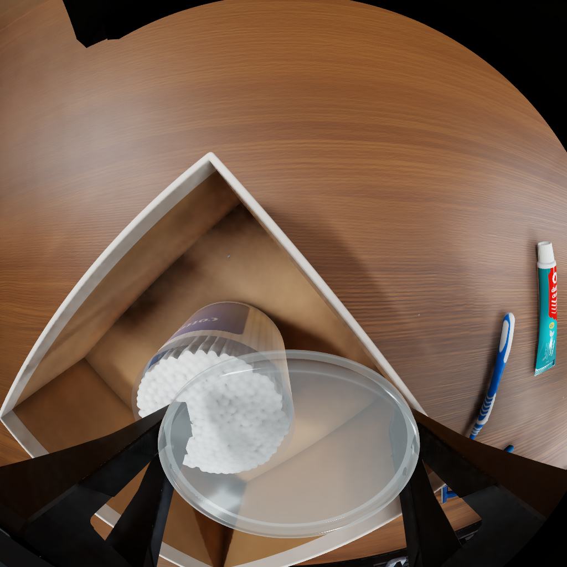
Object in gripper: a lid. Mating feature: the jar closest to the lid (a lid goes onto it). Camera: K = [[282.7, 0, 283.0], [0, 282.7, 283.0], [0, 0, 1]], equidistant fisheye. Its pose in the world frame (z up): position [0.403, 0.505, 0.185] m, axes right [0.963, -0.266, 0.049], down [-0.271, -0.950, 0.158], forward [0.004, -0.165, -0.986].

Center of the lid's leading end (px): (288, 464)
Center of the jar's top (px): (209, 422)
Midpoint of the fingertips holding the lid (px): (289, 424)
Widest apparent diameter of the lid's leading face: 251 px
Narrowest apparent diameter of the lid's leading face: 176 px
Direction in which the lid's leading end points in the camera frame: [0.02, -0.17, 0.98]
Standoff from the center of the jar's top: 3.67 cm
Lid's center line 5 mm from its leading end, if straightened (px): (289, 475)
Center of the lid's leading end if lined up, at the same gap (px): (192, 482)
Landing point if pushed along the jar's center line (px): (283, 402)
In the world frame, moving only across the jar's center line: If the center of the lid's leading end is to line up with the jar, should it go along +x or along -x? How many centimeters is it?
3.41 cm -x
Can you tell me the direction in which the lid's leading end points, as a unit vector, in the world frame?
[0.07, 0.00, -1.00]
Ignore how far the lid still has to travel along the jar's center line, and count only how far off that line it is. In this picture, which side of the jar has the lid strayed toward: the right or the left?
It has strayed toward the right.
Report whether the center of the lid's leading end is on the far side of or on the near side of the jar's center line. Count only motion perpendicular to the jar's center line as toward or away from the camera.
Near side
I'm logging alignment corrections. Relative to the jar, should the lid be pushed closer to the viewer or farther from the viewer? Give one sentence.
It should be pushed farther from the viewer.
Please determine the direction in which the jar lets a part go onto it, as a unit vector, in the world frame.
[0.00, 0.00, -1.00]
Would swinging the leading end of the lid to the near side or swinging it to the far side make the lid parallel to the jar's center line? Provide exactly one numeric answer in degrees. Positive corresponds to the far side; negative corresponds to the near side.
2
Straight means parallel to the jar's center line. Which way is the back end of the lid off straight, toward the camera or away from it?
Away from the camera, by 2°.
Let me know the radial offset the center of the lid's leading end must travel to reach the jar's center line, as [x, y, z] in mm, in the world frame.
[-34.1, -1.9, 0.0]
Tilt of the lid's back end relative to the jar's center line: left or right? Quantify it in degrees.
4° left
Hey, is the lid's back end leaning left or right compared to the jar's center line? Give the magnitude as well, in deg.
4° left
